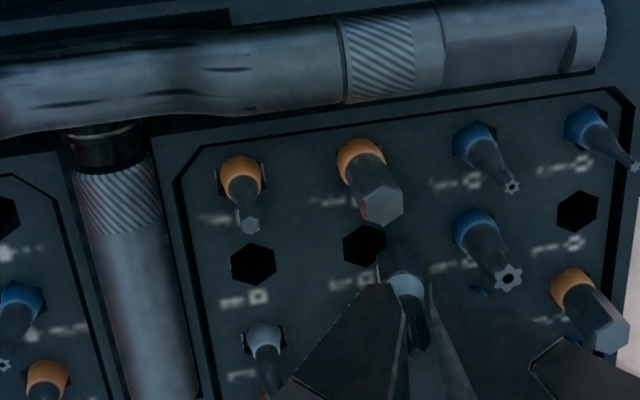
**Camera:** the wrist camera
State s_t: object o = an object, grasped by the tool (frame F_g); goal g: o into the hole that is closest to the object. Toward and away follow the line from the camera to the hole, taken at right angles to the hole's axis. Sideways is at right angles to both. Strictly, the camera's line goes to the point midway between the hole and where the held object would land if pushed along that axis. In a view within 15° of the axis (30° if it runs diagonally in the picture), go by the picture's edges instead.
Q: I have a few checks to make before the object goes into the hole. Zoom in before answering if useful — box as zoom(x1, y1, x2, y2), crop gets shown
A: zoom(300, 160, 540, 400)
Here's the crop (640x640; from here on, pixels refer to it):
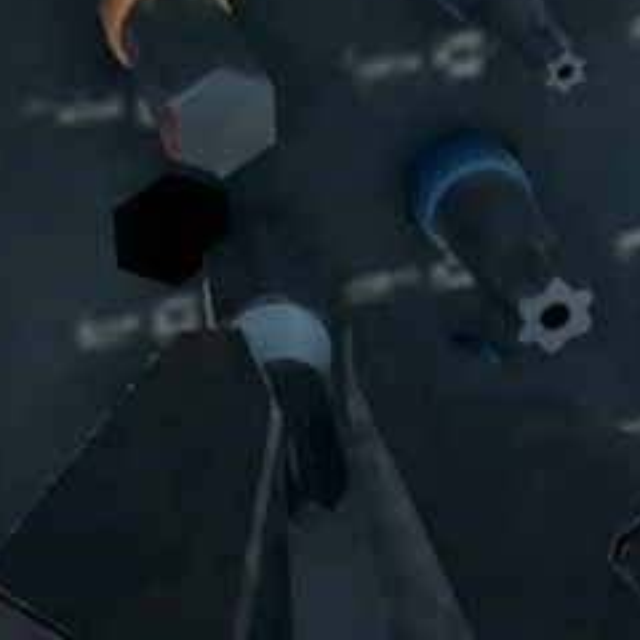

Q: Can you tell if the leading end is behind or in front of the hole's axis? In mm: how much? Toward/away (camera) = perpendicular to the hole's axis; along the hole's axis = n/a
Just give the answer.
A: behind, 3 mm

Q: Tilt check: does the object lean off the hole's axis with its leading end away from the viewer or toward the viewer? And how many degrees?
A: away, 9 degrees

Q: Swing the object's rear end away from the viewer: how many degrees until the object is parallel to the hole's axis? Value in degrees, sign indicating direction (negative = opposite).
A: 9

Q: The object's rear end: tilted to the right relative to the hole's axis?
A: no

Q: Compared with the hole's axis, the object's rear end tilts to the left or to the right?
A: left
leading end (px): [257, 273]
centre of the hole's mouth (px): [174, 229]
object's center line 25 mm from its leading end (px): [308, 510]
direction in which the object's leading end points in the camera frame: [0.00, -0.37, 0.93]
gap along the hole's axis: 3 mm
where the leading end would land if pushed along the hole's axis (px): [245, 248]
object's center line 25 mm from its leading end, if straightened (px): [391, 548]
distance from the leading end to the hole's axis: 5 mm
